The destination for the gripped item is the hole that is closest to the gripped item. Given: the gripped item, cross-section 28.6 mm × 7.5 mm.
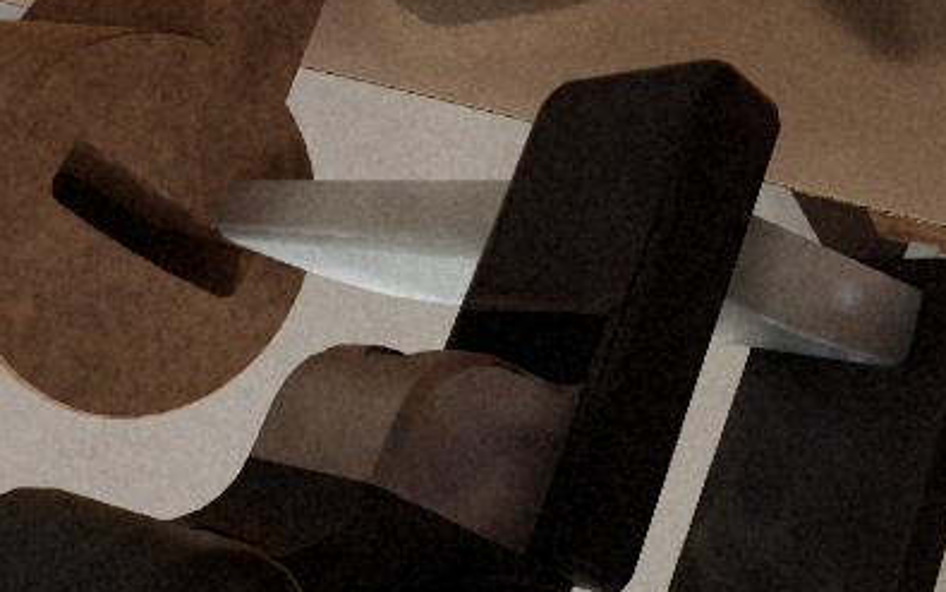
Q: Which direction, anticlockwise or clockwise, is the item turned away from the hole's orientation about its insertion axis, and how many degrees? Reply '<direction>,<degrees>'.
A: anticlockwise,10
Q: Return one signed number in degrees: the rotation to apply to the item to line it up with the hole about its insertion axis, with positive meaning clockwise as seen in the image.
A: 10
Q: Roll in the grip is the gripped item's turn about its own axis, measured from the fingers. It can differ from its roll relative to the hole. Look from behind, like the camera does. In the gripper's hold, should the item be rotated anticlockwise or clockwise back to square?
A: It should be rotated clockwise by 10 degrees.
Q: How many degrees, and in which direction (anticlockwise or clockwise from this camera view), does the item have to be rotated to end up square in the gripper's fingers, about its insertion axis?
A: 10°, clockwise
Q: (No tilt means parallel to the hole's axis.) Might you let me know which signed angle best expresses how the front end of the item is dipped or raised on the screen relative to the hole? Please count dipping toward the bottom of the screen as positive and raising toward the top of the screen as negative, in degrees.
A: +3°
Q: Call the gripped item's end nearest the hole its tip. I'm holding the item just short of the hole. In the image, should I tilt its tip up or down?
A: Up
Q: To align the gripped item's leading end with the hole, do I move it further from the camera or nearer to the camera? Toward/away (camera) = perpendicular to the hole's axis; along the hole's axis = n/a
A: Nearer
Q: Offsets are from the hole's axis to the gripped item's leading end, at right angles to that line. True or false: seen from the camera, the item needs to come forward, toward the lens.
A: True
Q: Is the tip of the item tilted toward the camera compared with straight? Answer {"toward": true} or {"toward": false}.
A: {"toward": false}
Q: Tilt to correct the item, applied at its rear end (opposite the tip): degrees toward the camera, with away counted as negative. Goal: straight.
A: -12°
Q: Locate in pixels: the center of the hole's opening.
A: (156, 226)
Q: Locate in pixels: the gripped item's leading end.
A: (318, 244)
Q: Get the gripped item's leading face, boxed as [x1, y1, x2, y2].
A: [218, 185, 414, 295]
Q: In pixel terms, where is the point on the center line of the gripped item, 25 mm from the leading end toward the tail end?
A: (409, 252)
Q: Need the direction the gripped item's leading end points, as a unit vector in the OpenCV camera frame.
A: [-0.57, 0.00, 0.82]
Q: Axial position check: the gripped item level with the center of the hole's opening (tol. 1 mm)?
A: No
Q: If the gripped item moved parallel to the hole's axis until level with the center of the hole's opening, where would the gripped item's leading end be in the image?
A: (293, 238)
